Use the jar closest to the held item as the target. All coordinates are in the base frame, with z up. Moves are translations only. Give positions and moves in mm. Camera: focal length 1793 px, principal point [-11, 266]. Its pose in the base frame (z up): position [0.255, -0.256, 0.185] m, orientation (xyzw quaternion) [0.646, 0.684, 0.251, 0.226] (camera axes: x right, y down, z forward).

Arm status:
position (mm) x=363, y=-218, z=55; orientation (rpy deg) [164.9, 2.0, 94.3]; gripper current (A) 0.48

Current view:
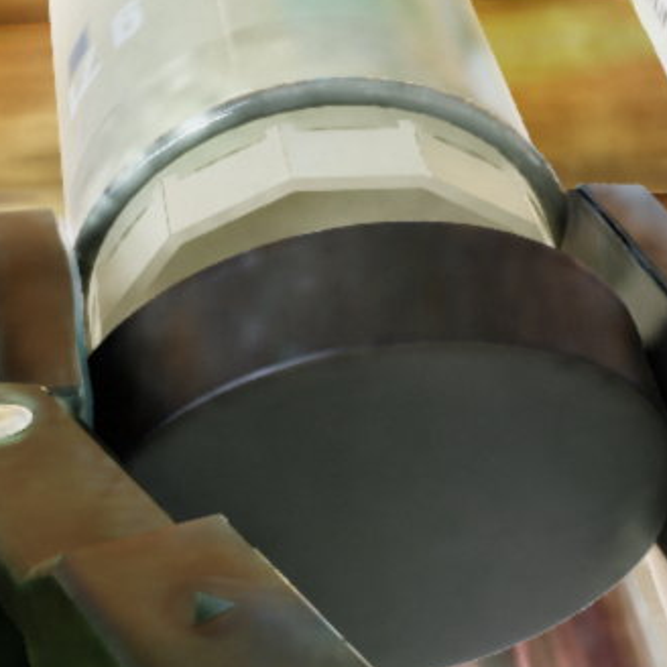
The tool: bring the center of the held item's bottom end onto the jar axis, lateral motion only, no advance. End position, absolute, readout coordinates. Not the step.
x=365, y=-217, z=55
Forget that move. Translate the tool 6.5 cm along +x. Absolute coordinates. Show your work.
Now at x=363, y=-218, z=55
Move by x=65, y=0, z=0
x: 363 + 65 = 428
y: -218 + 0 = -218
z: 55 + 0 = 55
Final answer: x=428, y=-218, z=55
